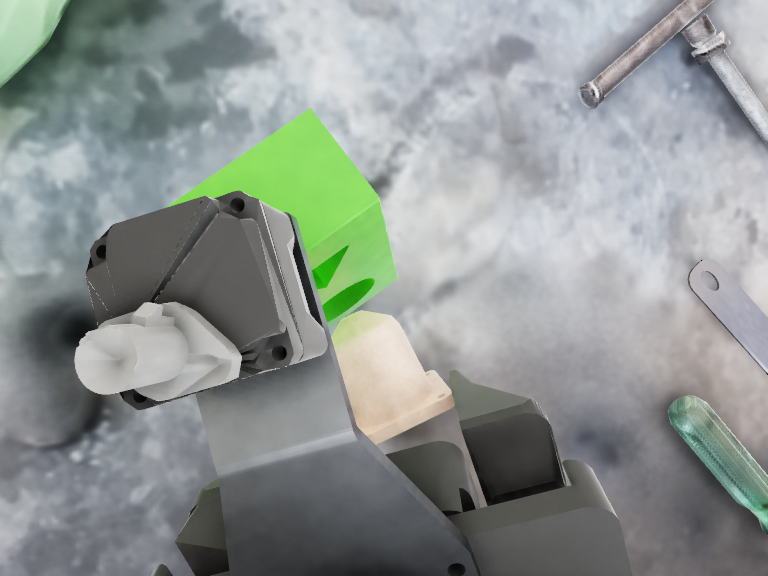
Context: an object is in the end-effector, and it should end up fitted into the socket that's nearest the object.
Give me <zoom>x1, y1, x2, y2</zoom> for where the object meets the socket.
<zoom>210, 210, 480, 480</zoom>
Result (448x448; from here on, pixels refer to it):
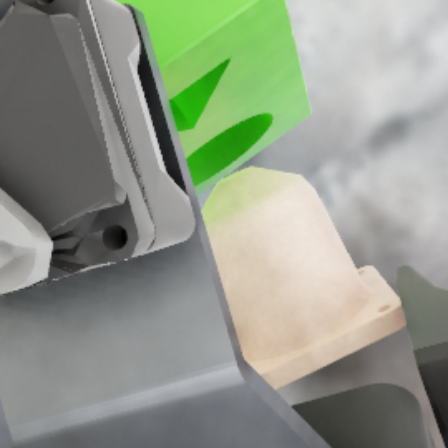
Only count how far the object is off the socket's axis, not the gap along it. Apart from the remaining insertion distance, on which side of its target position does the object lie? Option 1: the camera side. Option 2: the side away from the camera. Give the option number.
1
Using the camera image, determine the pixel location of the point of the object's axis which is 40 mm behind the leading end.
(308, 330)
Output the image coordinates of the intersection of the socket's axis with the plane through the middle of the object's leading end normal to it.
(237, 182)
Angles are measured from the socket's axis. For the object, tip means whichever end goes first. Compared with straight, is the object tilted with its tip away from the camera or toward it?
It's tilted with its tip toward the camera.
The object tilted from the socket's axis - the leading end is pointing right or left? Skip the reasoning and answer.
right
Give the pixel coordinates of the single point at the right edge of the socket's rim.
(273, 116)
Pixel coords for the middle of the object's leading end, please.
(234, 175)
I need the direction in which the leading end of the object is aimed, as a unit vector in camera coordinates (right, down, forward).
[-0.42, -0.90, -0.08]
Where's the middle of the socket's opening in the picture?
(217, 155)
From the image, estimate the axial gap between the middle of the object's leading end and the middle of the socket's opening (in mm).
8 mm
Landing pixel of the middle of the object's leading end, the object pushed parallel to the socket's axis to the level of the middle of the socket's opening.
(214, 146)
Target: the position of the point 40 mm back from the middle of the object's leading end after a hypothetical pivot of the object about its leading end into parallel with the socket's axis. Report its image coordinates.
(338, 321)
